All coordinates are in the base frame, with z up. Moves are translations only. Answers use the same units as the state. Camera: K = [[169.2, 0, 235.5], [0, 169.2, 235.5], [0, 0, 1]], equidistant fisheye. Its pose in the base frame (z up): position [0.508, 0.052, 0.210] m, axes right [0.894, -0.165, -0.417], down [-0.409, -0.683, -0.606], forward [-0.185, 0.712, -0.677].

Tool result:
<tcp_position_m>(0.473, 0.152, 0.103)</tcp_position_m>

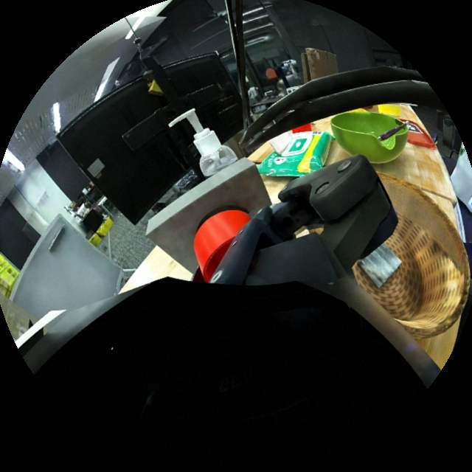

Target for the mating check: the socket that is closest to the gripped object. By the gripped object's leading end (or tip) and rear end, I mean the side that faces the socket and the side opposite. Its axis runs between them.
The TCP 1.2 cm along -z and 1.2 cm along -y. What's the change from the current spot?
(0.000, -0.012, -0.012)
